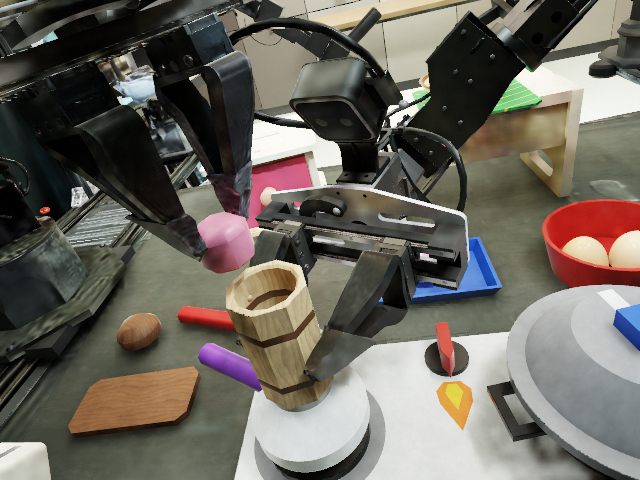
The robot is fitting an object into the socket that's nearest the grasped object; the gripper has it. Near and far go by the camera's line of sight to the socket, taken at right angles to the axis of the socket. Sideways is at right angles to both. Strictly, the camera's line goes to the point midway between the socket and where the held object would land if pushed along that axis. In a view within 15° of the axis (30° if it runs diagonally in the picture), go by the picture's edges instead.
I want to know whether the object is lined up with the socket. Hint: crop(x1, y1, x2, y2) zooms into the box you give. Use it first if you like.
crop(150, 190, 320, 360)
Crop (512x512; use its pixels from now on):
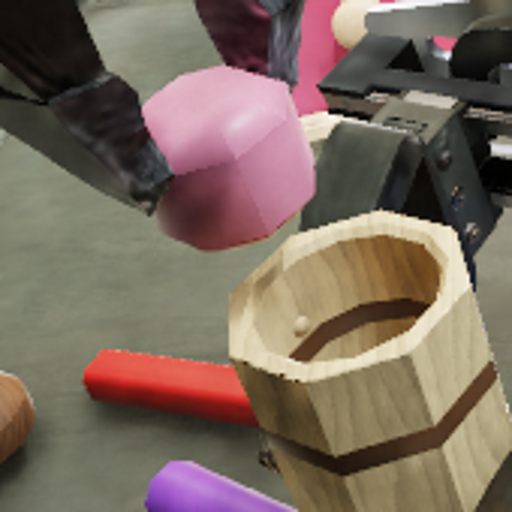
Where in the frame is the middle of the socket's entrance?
x=346, y=290
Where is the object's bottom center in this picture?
x=247, y=213
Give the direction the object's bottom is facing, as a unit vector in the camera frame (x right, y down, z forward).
[0.21, 0.78, 0.59]
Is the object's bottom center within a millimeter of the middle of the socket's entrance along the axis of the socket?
no
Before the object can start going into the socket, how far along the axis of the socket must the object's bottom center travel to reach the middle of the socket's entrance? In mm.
12.7 mm
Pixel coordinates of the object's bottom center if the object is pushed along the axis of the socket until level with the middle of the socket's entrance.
x=270, y=269
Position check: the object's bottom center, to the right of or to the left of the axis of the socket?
left
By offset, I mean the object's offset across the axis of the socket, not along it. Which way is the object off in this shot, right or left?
It's off to the left.
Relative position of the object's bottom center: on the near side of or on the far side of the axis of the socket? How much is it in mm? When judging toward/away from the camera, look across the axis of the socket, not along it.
14.8 mm to the far side
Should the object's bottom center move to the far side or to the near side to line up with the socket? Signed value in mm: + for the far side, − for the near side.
-14.8
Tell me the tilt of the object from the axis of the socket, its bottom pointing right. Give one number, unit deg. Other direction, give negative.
1
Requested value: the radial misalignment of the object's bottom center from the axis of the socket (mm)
18.4
